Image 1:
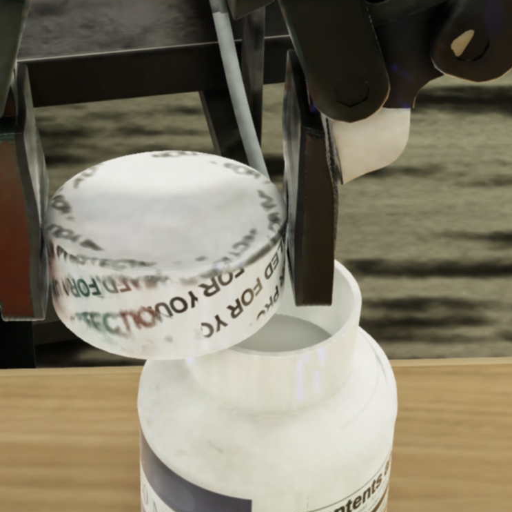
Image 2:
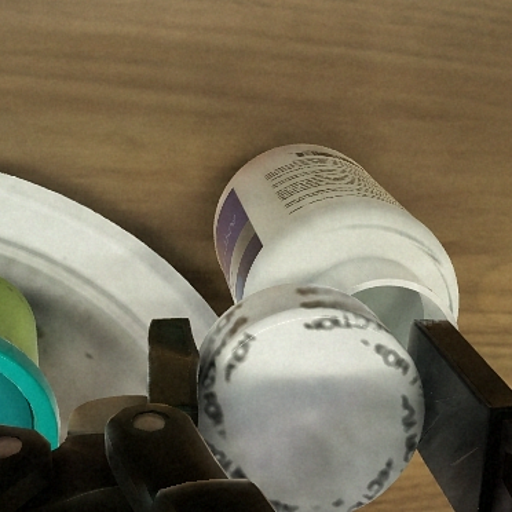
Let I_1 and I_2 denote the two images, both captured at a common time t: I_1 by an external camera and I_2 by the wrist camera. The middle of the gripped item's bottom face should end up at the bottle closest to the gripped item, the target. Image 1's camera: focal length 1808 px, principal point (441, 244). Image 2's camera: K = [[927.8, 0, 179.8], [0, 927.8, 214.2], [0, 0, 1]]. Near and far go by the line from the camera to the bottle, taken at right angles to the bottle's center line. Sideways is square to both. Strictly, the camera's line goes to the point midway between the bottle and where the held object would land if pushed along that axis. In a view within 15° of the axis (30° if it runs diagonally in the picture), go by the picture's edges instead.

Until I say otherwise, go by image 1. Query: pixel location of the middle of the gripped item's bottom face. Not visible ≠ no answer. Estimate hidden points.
(169, 296)

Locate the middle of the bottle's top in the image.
(272, 296)

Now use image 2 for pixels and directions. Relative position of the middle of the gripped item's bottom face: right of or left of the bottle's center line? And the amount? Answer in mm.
left, 16.6 mm

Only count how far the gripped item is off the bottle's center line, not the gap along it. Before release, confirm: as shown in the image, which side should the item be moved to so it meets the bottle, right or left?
Right

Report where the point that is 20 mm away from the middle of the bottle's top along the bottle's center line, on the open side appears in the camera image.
(415, 407)

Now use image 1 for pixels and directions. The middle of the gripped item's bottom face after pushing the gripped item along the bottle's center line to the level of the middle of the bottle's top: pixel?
(169, 310)

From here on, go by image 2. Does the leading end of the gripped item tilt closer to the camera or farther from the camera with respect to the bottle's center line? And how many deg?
farther, 5 degrees

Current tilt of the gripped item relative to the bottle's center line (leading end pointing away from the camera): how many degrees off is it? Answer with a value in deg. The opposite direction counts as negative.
5

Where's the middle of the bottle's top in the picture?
(381, 355)

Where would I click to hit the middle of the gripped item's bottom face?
(293, 378)

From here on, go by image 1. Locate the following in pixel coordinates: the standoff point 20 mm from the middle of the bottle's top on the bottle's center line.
(275, 203)

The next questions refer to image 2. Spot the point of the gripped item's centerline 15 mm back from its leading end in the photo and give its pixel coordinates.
(309, 412)

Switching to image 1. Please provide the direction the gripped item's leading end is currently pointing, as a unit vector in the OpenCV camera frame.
[-0.05, 0.83, 0.55]

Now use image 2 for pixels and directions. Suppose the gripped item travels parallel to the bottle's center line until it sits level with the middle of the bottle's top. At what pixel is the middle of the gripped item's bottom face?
(290, 370)

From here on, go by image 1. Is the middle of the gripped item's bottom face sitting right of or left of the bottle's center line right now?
left

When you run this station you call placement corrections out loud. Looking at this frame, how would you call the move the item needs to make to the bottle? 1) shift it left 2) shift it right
2
